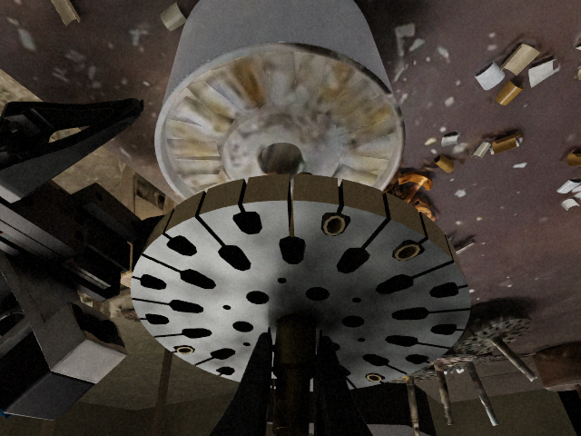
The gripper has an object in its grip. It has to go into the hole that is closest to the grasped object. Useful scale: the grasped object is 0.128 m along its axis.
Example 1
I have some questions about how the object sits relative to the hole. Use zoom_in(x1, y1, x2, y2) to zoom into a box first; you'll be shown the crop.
zoom_in(250, 110, 410, 270)
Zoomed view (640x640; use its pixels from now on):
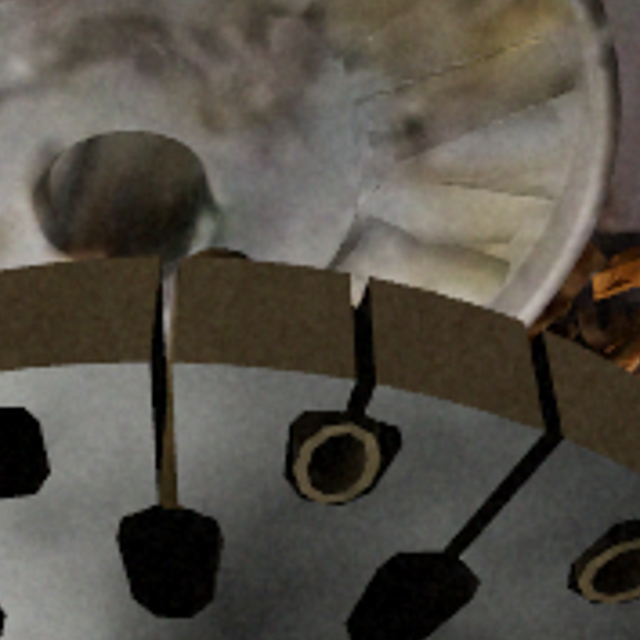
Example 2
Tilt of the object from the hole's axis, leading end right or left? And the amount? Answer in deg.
right, 6 degrees
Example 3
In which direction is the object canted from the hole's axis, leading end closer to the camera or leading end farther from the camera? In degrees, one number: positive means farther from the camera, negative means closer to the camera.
9
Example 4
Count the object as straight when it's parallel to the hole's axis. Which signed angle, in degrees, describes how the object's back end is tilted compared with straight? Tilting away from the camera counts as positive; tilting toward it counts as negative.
-9°
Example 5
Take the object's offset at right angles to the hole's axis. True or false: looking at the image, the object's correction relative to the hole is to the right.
False
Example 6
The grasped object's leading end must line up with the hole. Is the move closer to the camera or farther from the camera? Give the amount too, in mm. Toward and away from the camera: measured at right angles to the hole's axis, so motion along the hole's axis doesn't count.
closer, 11.0 mm
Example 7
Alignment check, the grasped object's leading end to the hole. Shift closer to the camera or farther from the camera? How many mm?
closer, 11.0 mm
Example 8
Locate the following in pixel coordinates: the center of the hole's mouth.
[127, 204]
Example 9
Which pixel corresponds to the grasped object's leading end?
[219, 284]
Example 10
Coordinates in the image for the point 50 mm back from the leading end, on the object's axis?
[204, 549]
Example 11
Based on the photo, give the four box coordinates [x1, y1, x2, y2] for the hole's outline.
[36, 133, 219, 268]
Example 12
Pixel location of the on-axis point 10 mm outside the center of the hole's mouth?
[130, 256]
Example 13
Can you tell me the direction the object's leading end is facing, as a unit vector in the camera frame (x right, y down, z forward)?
[0.06, -0.68, 0.73]
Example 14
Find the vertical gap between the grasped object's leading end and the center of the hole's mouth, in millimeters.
6.0 mm
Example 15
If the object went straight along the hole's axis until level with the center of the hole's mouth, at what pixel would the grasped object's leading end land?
[216, 254]
